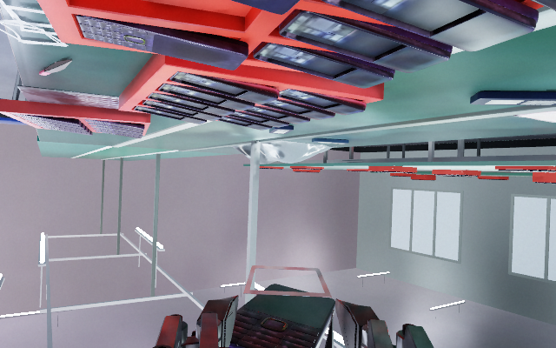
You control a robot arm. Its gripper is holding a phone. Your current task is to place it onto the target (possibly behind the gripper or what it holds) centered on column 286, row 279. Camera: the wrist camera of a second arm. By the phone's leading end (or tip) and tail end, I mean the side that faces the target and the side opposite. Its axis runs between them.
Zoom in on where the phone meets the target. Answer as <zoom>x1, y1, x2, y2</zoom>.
<zoom>180, 158, 370, 348</zoom>
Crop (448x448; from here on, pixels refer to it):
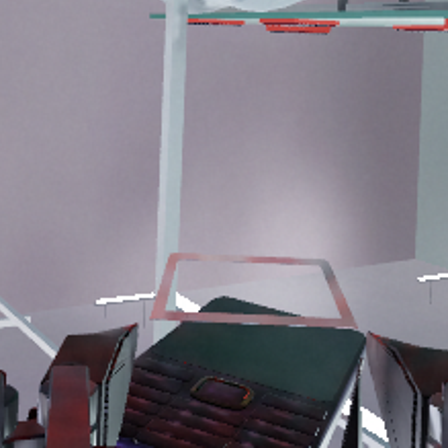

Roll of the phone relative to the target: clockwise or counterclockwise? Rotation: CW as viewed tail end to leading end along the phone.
counterclockwise

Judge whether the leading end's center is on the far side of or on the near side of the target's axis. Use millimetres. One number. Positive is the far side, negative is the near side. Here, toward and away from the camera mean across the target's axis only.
0.0
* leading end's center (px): [247, 363]
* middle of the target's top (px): [250, 285]
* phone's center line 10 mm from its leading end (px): [240, 399]
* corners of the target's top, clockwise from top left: [169, 251], [328, 258], [359, 329], [148, 321]
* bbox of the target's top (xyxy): [148, 251, 359, 329]
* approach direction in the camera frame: [0.04, -1.00, 0.00]
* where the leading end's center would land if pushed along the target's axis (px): [250, 285]
